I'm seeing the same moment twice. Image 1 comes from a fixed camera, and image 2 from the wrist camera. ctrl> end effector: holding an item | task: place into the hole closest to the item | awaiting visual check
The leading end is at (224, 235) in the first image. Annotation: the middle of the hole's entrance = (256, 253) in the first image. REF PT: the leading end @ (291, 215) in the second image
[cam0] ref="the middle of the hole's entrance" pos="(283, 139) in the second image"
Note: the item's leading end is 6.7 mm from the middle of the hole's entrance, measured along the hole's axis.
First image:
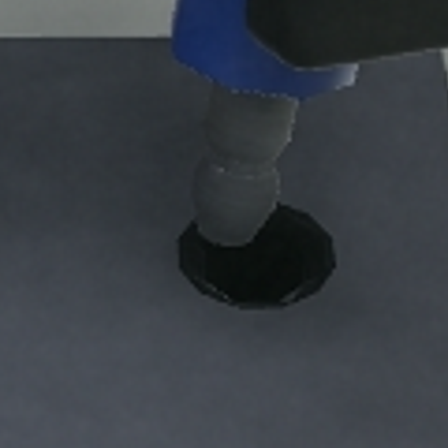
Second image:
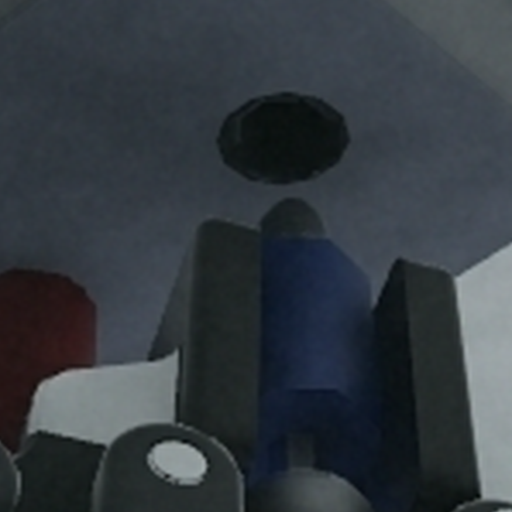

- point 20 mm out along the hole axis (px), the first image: (264, 90)
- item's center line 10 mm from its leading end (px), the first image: (244, 138)
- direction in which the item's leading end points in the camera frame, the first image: [-0.17, 0.88, 0.45]
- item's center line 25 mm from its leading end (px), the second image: (294, 335)
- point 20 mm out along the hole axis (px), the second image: (293, 268)
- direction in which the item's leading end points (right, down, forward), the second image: [-0.10, -0.45, 0.89]
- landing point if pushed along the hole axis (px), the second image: (288, 173)
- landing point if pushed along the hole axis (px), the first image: (222, 287)

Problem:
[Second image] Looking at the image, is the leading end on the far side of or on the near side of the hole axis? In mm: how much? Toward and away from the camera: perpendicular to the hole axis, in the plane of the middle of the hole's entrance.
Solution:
far side, 5.8 mm

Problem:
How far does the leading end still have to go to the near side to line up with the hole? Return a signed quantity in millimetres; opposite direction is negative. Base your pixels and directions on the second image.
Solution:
+5.8

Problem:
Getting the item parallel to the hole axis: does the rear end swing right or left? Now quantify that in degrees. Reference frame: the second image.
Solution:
right, 2 deg

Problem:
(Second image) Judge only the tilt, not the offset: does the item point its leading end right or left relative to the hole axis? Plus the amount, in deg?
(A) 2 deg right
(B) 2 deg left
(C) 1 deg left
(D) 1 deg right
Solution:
A

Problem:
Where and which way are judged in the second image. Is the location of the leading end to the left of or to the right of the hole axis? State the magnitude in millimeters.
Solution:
right, 0.2 mm

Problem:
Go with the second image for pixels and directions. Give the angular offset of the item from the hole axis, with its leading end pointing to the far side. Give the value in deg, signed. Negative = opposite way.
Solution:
+17

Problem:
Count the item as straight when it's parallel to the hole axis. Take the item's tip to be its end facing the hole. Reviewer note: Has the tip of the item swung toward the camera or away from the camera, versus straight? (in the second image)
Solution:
The tip has swung 17° away from the camera.

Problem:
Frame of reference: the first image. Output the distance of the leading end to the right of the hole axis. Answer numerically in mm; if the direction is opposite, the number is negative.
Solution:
-3.0

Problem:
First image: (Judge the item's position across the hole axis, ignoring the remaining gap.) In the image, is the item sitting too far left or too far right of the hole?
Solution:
Left

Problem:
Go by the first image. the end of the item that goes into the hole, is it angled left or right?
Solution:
left
